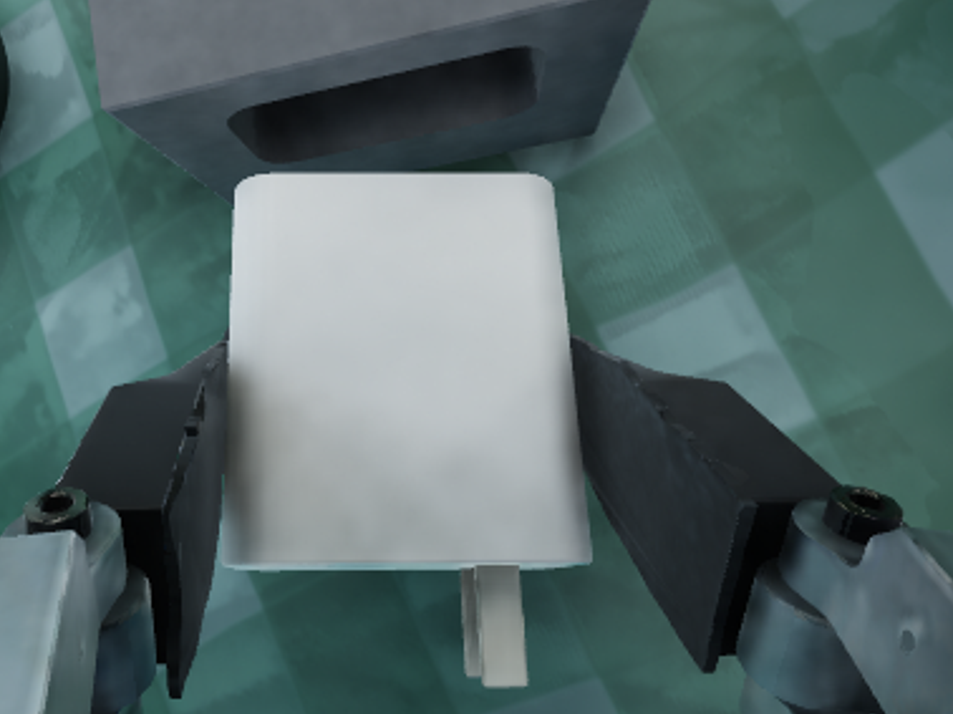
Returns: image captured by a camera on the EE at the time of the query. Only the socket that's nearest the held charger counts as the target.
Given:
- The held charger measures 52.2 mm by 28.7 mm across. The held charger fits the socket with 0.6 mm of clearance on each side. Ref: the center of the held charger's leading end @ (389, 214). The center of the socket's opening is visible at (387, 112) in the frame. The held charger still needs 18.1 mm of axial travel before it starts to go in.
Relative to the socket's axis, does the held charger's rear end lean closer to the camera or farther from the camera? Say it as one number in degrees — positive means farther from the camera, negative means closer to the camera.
-14
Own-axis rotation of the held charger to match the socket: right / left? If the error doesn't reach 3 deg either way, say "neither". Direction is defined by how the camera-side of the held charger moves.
Left
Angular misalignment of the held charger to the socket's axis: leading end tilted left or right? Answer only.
Right
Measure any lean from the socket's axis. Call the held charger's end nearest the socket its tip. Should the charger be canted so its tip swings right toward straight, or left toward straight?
Left
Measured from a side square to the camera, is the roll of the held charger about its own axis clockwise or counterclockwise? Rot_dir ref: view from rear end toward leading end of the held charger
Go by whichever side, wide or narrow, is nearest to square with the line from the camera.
Clockwise
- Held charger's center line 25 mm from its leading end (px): (394, 351)
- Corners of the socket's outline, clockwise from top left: (215, 114), (550, 38), (536, 111), (267, 167)
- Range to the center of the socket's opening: 14.0 cm
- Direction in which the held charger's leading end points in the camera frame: [-0.01, -0.95, 0.31]
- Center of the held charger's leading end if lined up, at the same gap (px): (402, 212)
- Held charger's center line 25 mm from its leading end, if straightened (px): (411, 356)
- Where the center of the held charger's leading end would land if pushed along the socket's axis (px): (374, 115)
